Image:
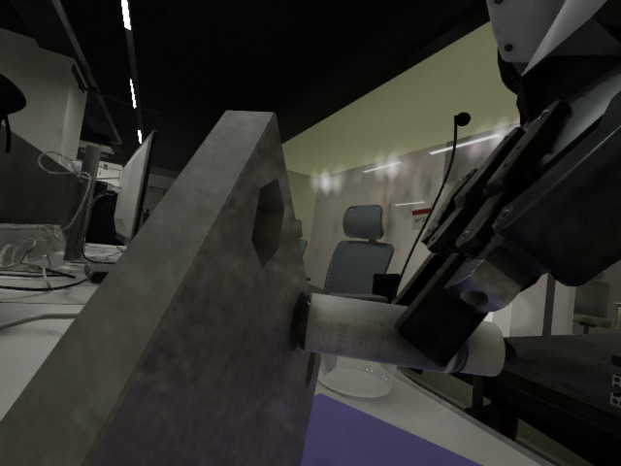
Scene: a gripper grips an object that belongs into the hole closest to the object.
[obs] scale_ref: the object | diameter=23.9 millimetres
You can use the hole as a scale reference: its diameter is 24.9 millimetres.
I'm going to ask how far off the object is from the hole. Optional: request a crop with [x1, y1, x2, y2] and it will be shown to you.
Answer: [260, 150, 530, 420]
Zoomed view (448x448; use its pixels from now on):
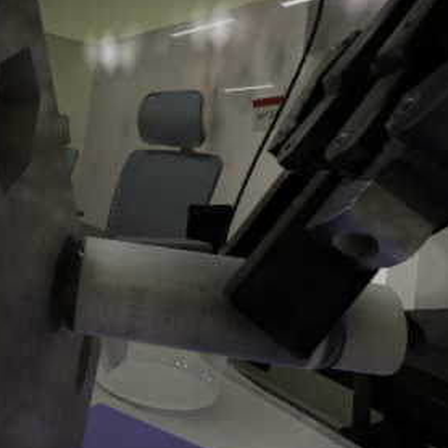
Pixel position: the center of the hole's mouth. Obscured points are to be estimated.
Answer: [63, 282]
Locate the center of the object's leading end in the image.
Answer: [70, 281]
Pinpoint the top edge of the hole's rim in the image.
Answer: [71, 234]
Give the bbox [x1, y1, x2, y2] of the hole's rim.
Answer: [48, 234, 75, 333]
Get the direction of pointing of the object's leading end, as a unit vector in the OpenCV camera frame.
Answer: [-0.99, -0.12, 0.09]
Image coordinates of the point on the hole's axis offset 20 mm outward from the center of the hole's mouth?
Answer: [140, 297]
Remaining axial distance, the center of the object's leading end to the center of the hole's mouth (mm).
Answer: 1.8 mm
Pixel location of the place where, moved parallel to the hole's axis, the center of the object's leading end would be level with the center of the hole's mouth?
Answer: [63, 280]
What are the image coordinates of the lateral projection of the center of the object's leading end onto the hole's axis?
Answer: [70, 284]
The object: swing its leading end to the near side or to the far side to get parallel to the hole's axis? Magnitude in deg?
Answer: 6° to the far side
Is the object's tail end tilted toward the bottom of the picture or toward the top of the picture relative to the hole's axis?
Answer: Up
